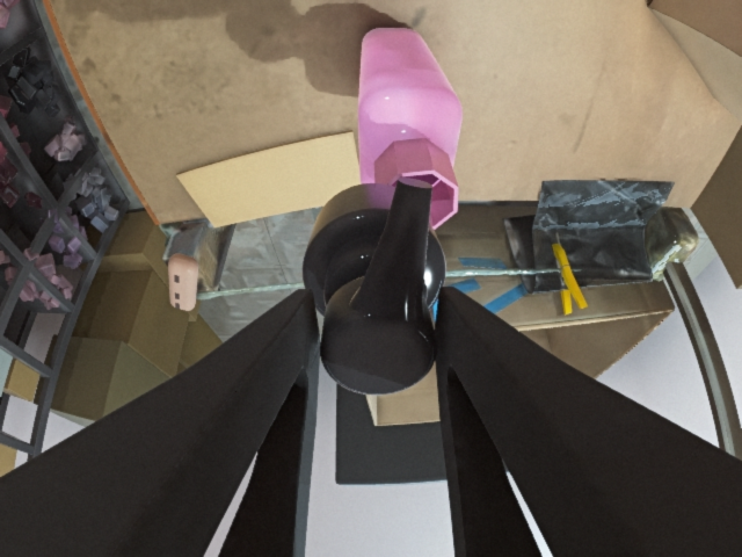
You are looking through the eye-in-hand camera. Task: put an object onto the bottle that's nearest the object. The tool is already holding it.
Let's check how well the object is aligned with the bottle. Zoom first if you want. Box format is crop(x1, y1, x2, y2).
crop(220, 60, 660, 500)
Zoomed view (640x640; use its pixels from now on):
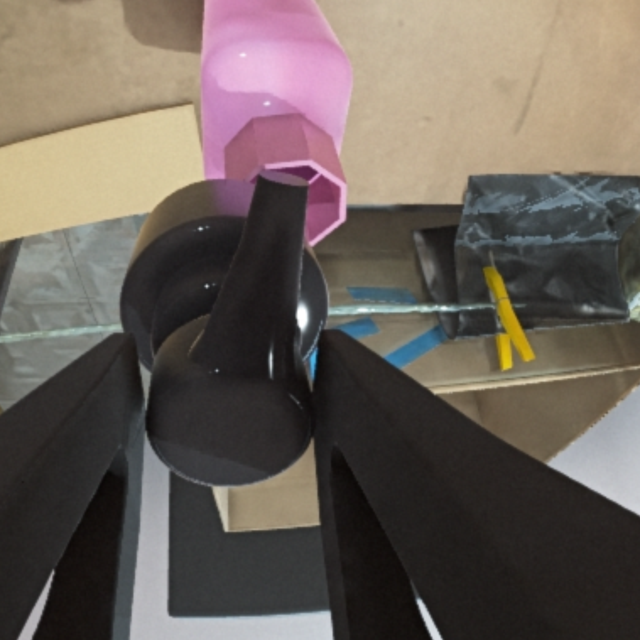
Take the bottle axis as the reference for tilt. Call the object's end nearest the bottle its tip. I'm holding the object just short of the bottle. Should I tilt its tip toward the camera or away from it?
Toward the camera.
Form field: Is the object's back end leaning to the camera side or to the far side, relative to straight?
The back end leans 24° to the camera side.
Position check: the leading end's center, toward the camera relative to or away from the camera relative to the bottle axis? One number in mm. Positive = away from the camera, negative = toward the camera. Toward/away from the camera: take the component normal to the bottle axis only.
-5.3
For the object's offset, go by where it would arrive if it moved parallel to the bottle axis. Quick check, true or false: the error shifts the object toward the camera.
True
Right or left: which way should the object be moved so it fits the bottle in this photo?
right
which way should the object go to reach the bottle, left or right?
right
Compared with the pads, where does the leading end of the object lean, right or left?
Left
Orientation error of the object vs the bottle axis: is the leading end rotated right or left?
Left
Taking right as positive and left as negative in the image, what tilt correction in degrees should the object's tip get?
3°
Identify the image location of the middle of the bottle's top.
[287, 208]
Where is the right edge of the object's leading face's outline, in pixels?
[308, 253]
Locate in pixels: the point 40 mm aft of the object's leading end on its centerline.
[228, 389]
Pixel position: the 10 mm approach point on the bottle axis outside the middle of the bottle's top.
[292, 239]
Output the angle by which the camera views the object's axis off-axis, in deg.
25°
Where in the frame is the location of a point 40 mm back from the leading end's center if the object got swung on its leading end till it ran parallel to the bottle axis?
[227, 454]
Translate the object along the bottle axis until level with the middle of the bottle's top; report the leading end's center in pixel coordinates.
[219, 197]
